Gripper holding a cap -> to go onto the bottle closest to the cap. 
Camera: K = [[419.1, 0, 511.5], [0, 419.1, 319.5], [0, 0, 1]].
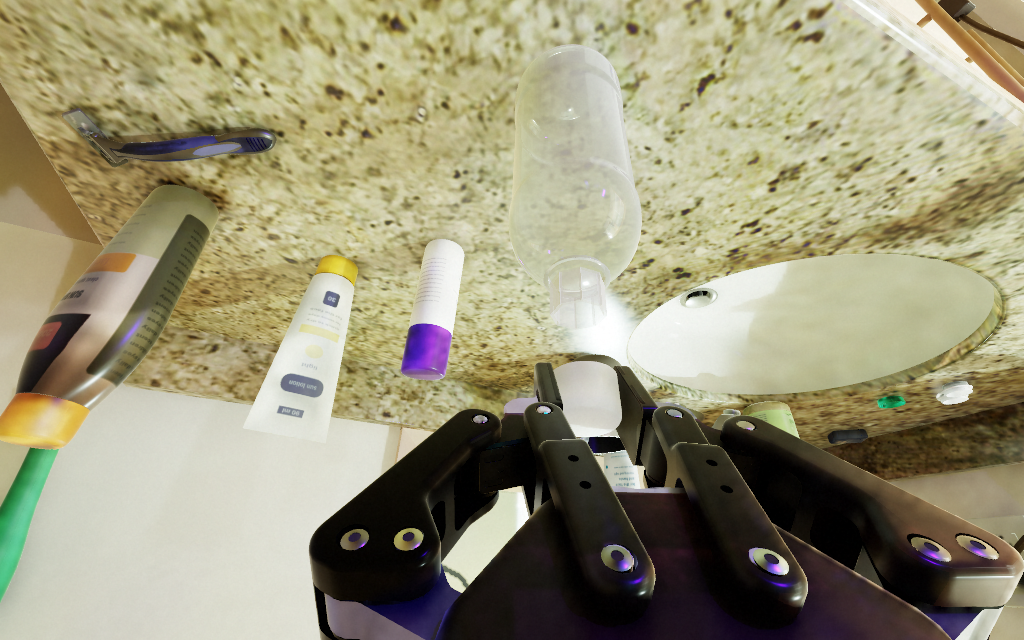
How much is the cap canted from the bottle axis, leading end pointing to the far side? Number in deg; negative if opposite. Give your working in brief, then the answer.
If it were straight, the cap would be seen about 67° from end-on
It's seen about 60° from end-on
Its tail end leans 67 - 60 = 7° to the near side, so its leading end points to the far side
Answer: 7
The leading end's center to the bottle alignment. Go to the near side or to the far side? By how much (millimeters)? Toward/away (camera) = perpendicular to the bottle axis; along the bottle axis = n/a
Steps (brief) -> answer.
Leading end at (582, 379), bottle at (578, 315)
Gap along the axis ≈ 21.2 mm
Pushed straight on, it lands at (579, 333)
Its miss has a component of 18.1 px to the far side
Scale that way ≈ 1.23 px/mm
Offset = 18.1 / 1.23 = 14.7 mm
Answer: near side, 14.7 mm
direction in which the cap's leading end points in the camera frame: [0.03, -0.78, 0.62]
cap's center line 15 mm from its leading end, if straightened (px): (584, 415)
